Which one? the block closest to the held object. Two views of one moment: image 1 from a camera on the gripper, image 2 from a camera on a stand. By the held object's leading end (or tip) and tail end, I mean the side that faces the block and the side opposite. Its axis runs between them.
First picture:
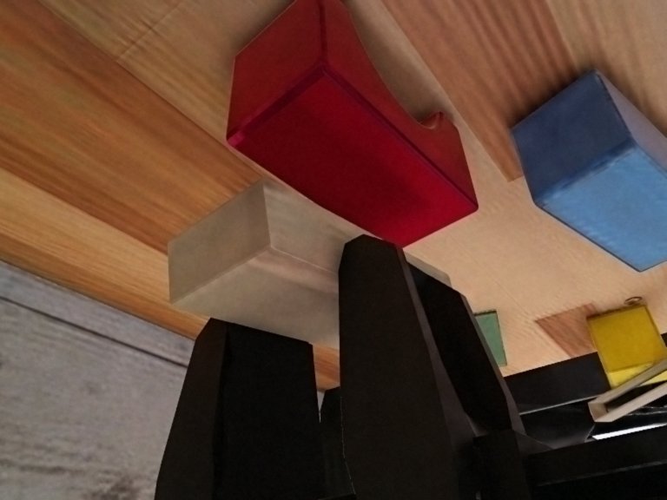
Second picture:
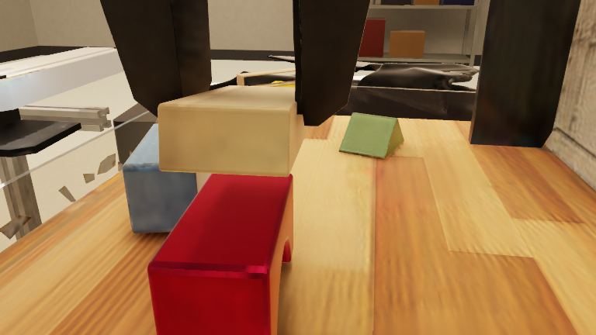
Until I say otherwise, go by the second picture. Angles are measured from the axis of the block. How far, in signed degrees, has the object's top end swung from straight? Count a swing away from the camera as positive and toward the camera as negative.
+7°
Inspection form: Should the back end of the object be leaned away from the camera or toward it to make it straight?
The back end should be leaned 7° toward the camera.
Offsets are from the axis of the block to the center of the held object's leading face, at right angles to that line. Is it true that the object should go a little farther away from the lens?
Yes
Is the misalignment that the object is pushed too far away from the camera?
No
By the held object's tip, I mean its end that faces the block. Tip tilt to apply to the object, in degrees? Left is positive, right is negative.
-2°
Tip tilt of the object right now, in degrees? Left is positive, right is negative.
+2°
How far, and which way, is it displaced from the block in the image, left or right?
5.6 mm right
